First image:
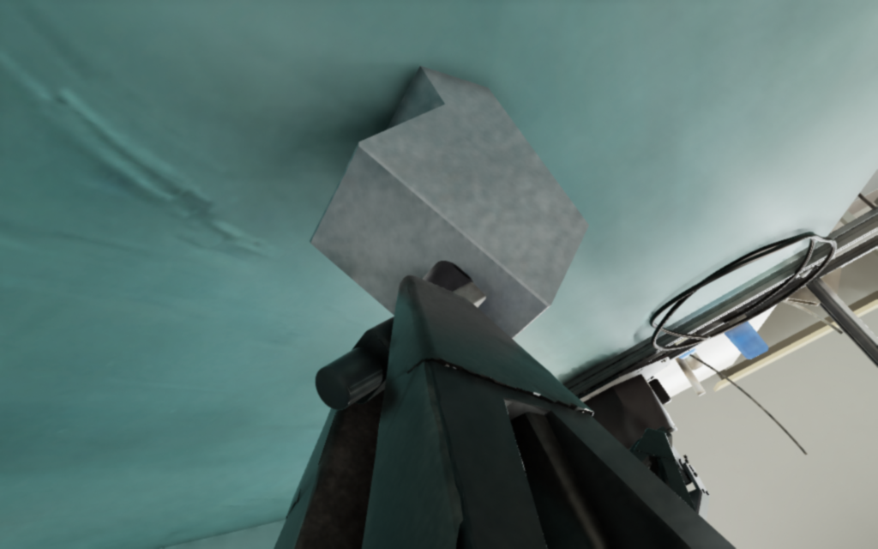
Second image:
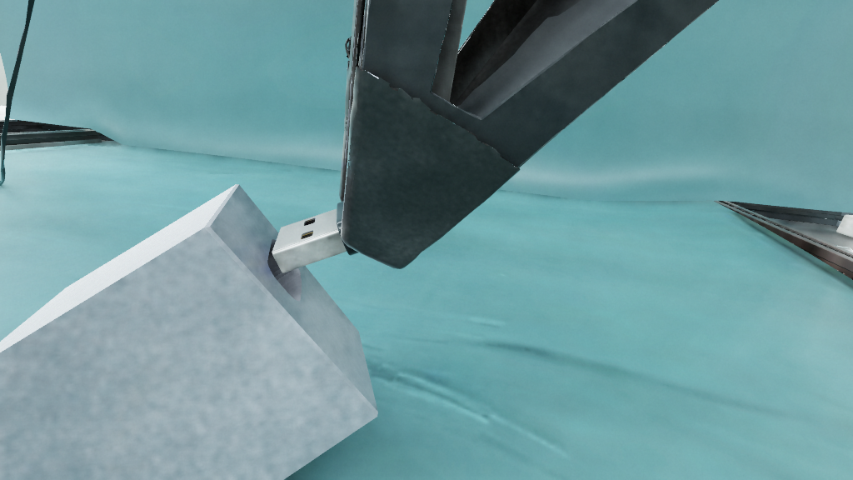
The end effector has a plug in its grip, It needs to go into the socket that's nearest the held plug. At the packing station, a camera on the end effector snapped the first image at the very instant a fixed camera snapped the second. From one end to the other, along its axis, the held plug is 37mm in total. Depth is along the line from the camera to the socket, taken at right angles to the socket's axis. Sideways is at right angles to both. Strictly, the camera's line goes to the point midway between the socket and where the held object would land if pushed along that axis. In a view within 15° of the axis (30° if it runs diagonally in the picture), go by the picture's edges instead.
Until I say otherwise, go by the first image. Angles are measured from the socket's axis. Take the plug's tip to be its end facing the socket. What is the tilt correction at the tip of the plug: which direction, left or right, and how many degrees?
Left, 12.1°
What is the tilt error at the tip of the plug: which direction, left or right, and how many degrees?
Right, 12.1°
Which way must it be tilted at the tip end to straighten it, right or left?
left
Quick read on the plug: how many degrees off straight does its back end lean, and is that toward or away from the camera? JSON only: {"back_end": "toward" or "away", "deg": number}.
{"back_end": "toward", "deg": 6.8}
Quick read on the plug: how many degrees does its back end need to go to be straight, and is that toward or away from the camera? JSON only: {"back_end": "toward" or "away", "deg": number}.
{"back_end": "away", "deg": 6.8}
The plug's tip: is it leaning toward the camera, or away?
away
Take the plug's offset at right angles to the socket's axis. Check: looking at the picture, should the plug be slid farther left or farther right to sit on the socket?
Farther left
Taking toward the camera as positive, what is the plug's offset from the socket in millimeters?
3.4 mm
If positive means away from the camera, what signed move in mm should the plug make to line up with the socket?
+3.4 mm
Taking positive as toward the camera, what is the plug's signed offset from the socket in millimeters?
+3.4 mm
